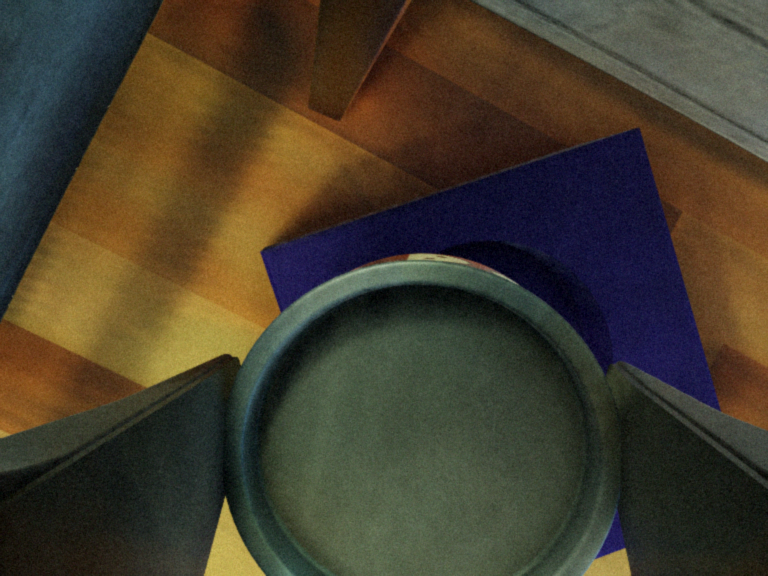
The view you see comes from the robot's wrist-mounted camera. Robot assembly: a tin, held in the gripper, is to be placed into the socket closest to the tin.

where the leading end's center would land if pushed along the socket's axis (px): (399, 375)
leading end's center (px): (423, 407)
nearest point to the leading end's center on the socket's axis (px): (532, 399)
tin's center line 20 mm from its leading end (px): (420, 438)
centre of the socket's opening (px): (489, 368)
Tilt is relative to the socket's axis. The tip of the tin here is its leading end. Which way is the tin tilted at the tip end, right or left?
Right
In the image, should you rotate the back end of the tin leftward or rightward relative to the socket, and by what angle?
Rightward, 10°
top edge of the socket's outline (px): (490, 240)
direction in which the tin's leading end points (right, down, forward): [0.07, -0.13, 0.99]
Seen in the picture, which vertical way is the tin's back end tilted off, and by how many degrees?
Down, 3°
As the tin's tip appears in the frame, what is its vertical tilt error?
Tip tilted up
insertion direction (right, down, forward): [-0.11, -0.07, 0.99]
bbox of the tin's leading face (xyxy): [270, 253, 580, 554]
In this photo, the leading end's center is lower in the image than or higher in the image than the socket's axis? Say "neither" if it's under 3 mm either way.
neither
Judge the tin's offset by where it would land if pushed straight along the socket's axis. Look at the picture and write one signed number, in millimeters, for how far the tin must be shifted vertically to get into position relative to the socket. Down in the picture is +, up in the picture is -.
-1.1 mm
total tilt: 11°
